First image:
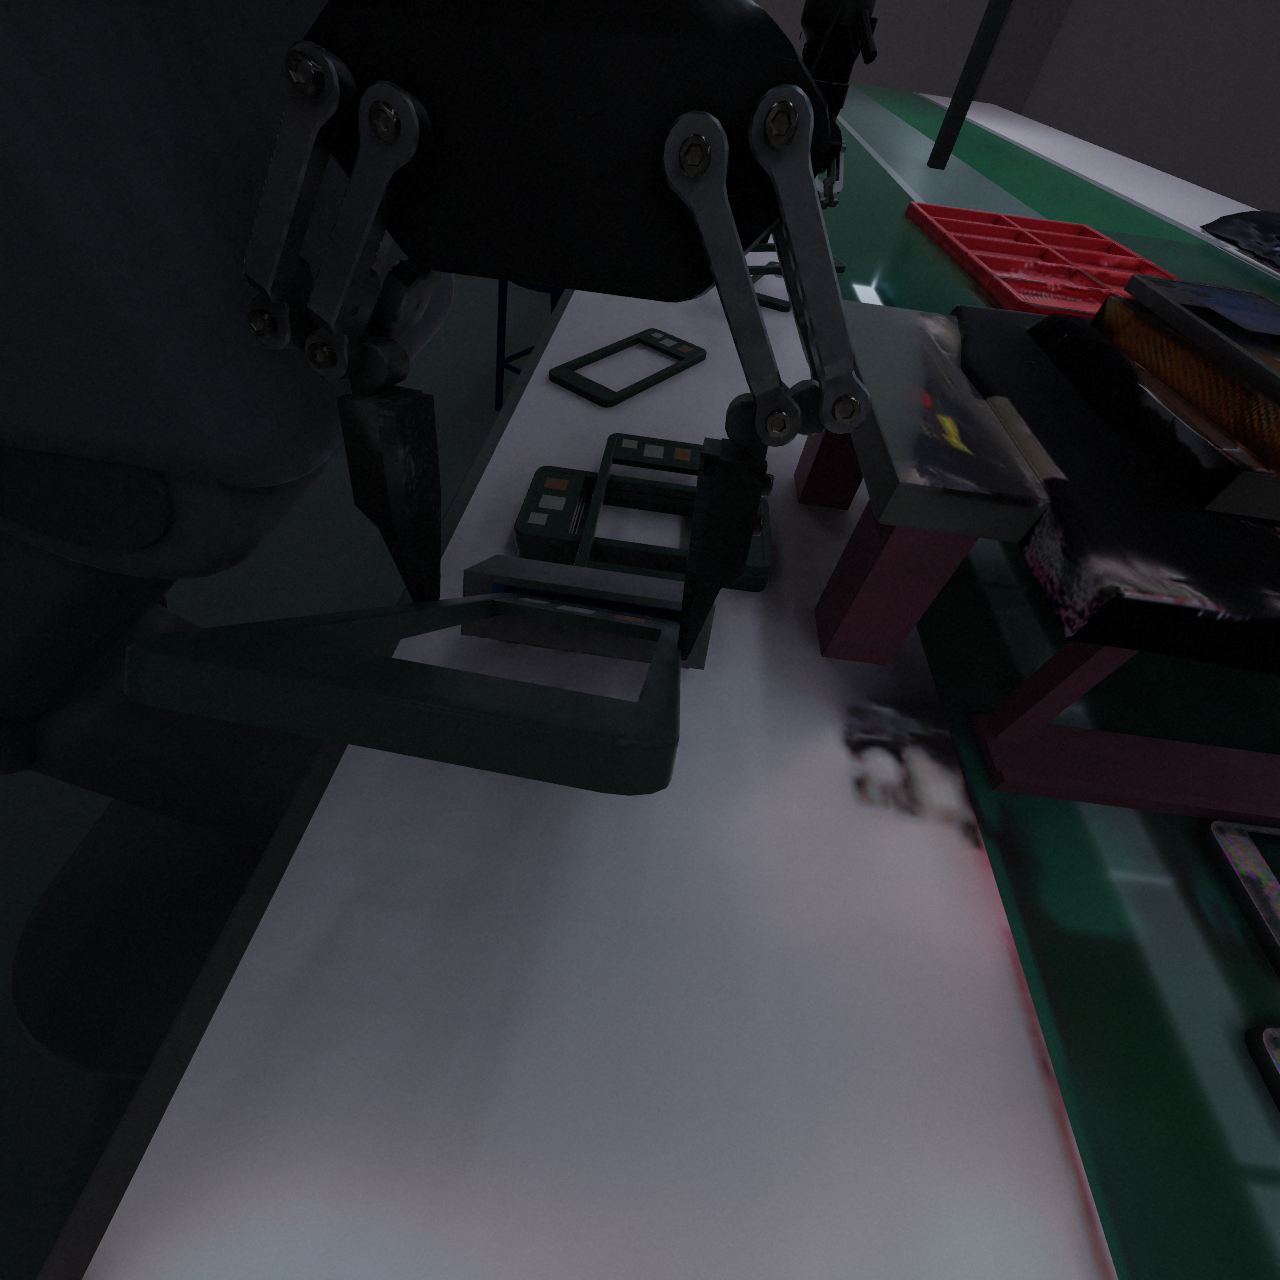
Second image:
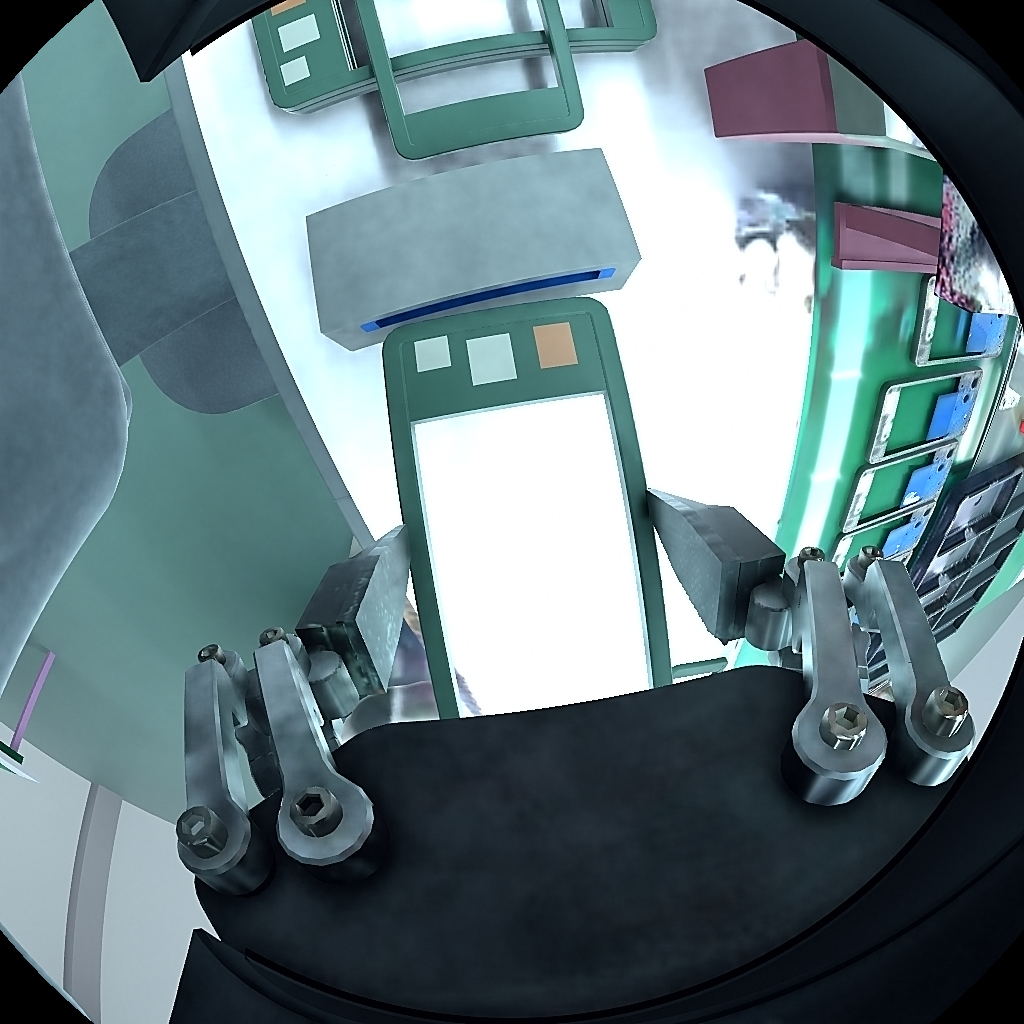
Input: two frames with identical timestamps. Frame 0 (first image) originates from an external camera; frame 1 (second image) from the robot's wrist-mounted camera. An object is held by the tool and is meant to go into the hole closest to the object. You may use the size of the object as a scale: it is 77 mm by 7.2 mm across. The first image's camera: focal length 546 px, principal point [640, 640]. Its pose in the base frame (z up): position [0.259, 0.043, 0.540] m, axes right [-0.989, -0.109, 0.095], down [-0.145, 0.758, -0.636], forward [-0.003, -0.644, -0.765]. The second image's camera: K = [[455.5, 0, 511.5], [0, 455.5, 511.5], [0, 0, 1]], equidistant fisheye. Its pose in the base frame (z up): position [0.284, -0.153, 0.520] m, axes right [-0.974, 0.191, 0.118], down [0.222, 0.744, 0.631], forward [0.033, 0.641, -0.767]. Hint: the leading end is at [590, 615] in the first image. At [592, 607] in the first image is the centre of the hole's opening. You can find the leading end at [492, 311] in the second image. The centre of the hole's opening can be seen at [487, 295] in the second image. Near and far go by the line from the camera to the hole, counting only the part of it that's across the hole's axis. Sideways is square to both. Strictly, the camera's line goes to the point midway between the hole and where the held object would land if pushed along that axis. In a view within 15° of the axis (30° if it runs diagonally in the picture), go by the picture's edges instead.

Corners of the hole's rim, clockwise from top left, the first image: [504, 585], [682, 611], [679, 629], [502, 603]
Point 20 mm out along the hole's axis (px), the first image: [586, 619]
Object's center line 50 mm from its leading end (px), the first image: [566, 627]
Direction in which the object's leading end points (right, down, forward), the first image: [0.08, -0.13, 0.99]
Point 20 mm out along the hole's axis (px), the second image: [501, 349]
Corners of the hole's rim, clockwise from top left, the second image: [373, 321], [601, 270], [597, 278], [380, 327]
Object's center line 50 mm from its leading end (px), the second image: [516, 453]
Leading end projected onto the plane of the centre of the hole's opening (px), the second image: [488, 297]
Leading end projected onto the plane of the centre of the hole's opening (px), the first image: [592, 612]
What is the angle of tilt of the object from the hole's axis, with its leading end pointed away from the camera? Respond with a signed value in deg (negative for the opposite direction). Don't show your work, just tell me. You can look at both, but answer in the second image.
9
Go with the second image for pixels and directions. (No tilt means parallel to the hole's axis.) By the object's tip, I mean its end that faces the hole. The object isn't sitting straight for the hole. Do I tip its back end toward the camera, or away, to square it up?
Away
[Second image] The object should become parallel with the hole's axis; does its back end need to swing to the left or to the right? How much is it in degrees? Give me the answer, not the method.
Right, 3°
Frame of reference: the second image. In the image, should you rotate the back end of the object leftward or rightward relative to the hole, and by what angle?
Rightward, 3°
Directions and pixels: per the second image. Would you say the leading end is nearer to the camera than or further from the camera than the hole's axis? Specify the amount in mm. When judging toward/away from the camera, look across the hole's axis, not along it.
Further, 2.0 mm
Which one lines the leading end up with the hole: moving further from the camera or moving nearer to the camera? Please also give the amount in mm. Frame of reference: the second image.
Nearer, 2.0 mm
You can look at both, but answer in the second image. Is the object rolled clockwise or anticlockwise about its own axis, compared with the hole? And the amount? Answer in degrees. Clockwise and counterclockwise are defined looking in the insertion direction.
Clockwise, 1°
